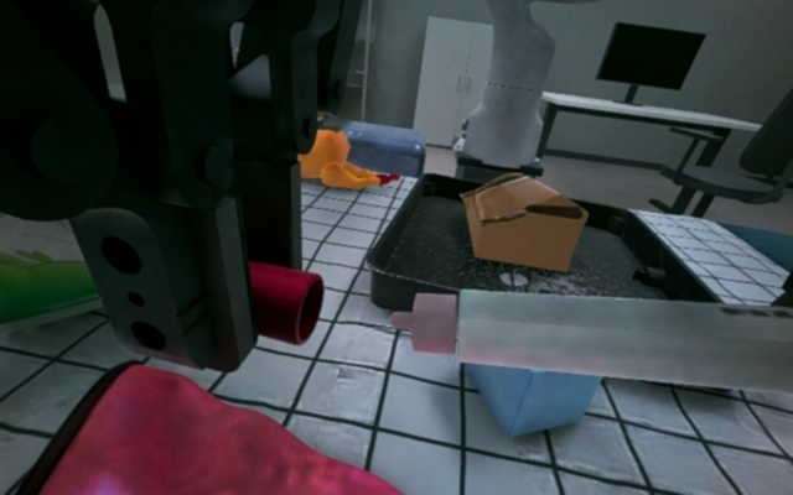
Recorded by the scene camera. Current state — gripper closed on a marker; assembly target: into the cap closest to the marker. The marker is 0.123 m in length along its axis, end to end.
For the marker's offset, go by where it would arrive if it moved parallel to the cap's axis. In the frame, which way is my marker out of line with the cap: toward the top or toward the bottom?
top
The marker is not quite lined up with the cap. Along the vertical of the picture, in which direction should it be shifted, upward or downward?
Downward
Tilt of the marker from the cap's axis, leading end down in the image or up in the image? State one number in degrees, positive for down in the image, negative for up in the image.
8
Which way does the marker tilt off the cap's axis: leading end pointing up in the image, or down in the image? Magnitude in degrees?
down, 8°
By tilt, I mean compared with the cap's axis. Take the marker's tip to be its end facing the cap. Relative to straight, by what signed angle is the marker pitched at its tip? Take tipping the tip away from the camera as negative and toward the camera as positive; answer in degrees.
-8°
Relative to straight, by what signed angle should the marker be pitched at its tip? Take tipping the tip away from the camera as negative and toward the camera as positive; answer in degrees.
+8°
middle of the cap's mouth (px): [311, 309]
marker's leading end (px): [389, 319]
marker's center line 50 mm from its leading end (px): [643, 338]
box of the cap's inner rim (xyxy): [298, 280, 323, 340]
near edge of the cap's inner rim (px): [301, 307]
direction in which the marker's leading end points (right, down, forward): [-0.98, -0.03, 0.22]
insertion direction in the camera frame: [-0.97, -0.20, 0.11]
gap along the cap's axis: 17.7 mm
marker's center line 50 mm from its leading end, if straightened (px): [624, 372]
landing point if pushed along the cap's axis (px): [314, 302]
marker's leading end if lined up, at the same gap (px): [387, 327]
